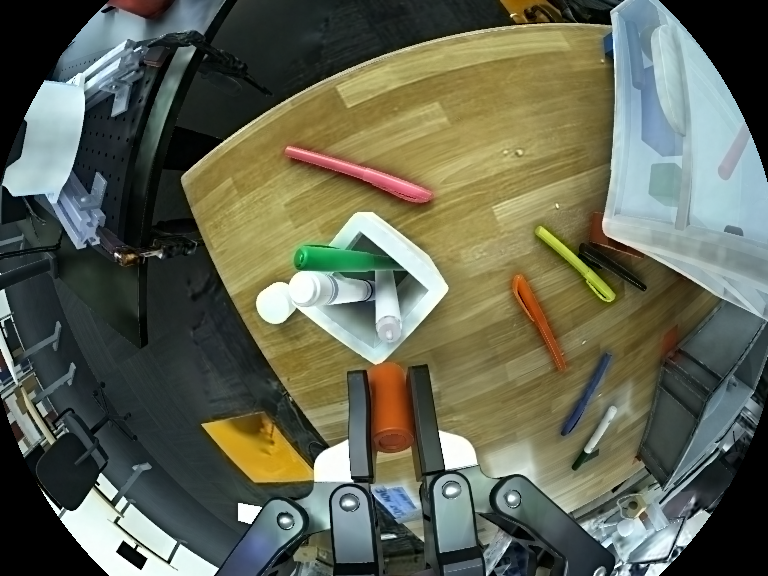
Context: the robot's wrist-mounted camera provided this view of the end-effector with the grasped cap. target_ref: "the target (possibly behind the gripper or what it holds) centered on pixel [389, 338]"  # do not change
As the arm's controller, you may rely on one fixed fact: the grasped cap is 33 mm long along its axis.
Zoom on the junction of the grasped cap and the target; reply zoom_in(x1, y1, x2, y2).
zoom_in(320, 320, 460, 460)
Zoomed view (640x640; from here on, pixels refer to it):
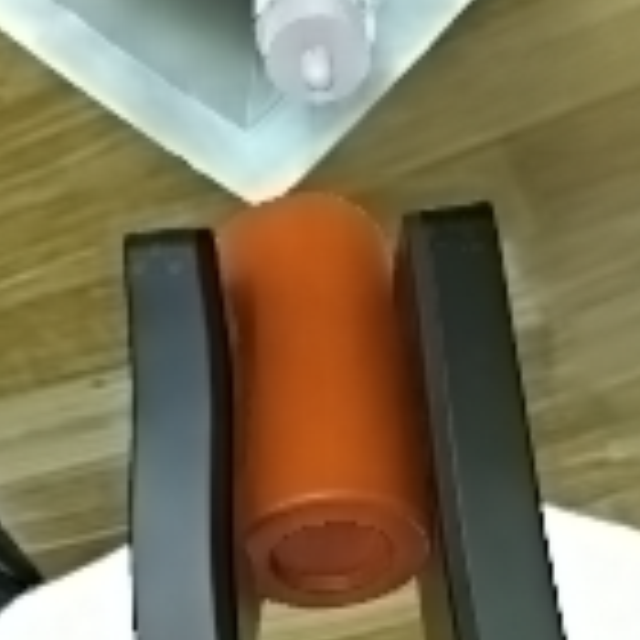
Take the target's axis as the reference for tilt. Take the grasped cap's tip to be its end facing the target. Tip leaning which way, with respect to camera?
Toward the camera.
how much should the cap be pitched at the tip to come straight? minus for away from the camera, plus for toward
-7°
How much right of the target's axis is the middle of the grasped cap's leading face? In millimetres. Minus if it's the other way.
-0.9
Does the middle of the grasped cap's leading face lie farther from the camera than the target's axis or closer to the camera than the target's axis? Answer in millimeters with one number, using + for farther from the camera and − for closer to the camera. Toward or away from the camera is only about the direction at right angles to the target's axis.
2.3
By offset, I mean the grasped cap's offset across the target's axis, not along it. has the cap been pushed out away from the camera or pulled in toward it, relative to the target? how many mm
pushed out away from the camera, 2.3 mm
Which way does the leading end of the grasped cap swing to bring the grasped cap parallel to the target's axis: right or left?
Right
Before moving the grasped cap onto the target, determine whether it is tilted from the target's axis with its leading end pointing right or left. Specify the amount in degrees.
6° left
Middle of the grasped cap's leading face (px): (299, 259)
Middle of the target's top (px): (318, 83)
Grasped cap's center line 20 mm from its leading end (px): (317, 426)
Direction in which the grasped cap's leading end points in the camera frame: [-0.06, -0.39, 0.92]
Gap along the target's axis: 31.1 mm
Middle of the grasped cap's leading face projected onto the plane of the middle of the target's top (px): (309, 101)
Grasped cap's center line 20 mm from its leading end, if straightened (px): (290, 405)
